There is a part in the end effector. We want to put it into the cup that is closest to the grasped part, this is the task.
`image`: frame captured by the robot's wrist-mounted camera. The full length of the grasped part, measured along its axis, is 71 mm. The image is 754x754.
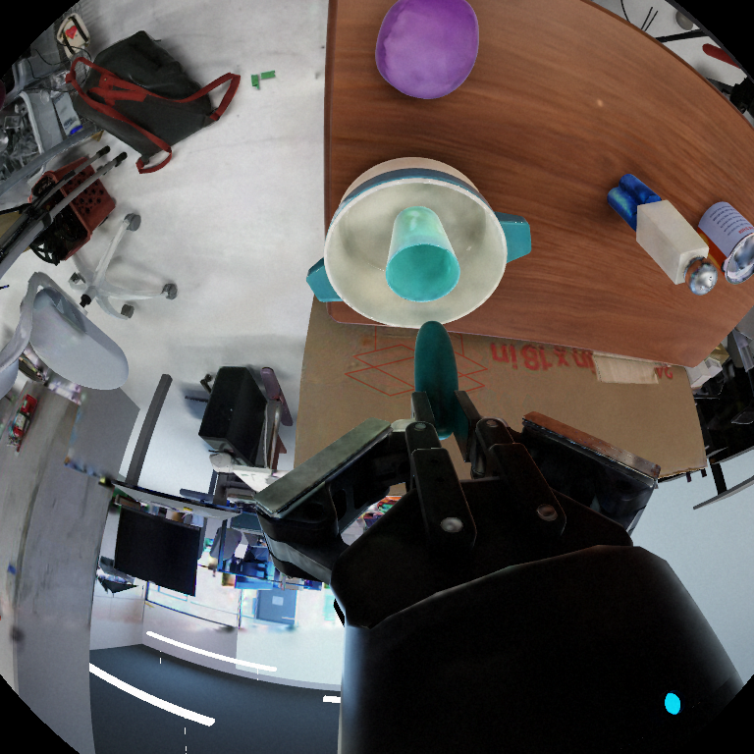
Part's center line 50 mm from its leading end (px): [436, 401]
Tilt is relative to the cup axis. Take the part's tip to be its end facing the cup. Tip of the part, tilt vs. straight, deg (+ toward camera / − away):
10°
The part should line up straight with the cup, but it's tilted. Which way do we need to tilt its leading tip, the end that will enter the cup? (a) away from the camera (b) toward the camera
a
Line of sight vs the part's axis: 56 degrees
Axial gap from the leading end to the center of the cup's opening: 33 mm
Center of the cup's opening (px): [423, 274]
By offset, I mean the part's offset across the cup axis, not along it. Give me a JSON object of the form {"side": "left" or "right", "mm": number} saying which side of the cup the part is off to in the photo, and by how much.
{"side": "right", "mm": 2}
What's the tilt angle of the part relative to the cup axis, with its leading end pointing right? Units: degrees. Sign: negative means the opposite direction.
+1
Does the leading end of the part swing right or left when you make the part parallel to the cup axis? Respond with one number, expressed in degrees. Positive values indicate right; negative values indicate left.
-1
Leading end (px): [431, 323]
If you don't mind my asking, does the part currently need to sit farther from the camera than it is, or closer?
closer
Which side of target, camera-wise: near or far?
Far.
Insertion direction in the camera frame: [0.03, -0.82, 0.57]
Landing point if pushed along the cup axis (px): [427, 288]
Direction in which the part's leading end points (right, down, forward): [0.02, -0.91, 0.42]
